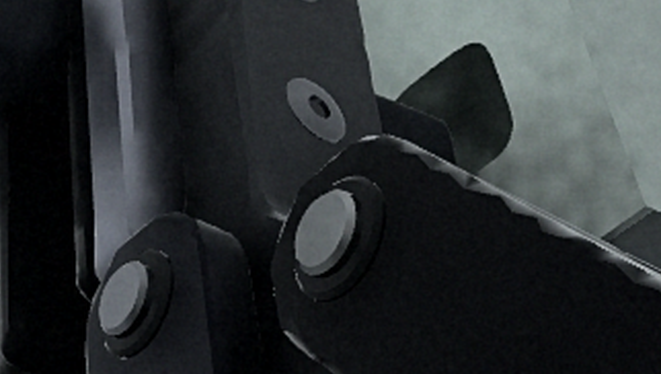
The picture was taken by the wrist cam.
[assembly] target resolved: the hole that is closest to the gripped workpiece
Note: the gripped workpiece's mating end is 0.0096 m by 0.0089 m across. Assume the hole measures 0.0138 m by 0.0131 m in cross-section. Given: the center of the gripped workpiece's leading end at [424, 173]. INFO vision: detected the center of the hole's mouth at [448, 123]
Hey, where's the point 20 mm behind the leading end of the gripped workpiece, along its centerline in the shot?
[263, 119]

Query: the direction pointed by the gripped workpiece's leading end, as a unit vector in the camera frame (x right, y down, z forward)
[0.69, 0.21, 0.69]

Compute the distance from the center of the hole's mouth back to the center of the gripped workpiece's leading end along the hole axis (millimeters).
1.2

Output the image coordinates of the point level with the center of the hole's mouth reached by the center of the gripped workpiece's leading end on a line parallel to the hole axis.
[433, 176]

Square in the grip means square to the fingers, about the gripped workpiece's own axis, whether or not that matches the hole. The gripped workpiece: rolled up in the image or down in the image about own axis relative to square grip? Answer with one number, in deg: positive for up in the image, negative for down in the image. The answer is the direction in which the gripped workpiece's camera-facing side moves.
-11

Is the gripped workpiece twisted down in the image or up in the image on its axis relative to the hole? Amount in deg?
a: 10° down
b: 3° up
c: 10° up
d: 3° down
a

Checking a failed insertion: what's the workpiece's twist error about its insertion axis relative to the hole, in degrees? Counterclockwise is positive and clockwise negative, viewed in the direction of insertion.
-10°

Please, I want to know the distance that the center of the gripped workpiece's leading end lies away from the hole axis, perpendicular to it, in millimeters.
5.1
